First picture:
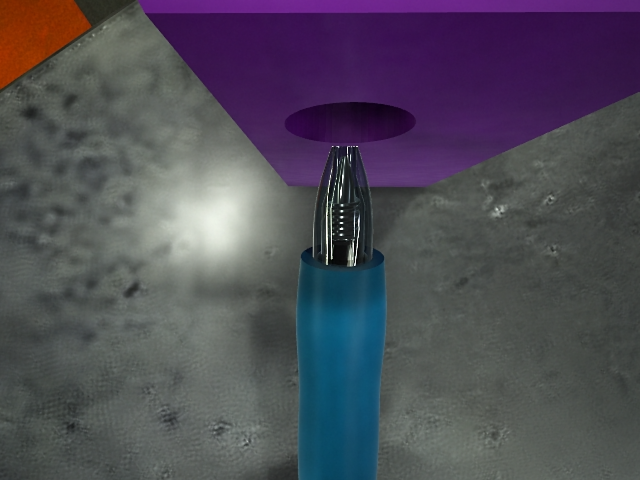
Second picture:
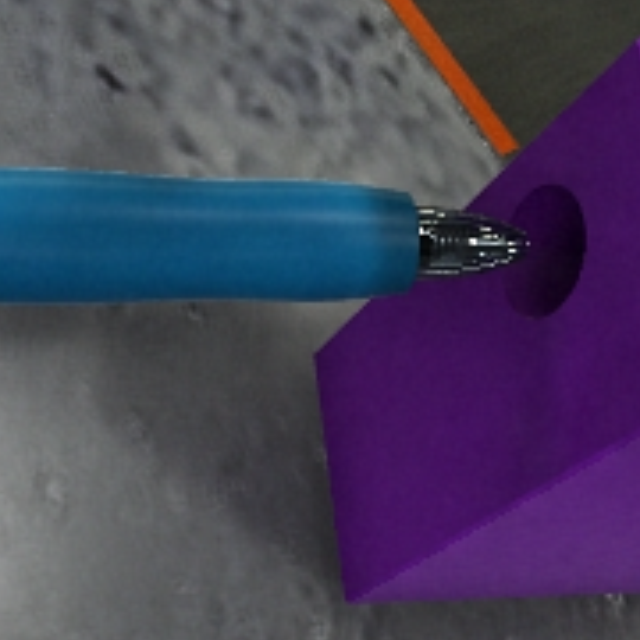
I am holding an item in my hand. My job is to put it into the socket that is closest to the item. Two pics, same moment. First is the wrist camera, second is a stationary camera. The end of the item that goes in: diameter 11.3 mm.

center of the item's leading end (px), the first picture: (344, 146)
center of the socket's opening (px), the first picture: (349, 126)
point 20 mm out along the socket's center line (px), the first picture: (347, 315)
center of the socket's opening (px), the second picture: (540, 251)
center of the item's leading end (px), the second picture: (523, 245)
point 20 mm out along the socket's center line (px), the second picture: (365, 216)
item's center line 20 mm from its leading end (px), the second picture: (323, 241)
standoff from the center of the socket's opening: 2.1 mm
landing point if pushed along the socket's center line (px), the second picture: (539, 248)
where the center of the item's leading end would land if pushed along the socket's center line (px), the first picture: (344, 126)
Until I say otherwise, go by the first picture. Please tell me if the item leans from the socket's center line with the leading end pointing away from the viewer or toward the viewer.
toward
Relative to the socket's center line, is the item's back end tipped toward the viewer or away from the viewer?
away
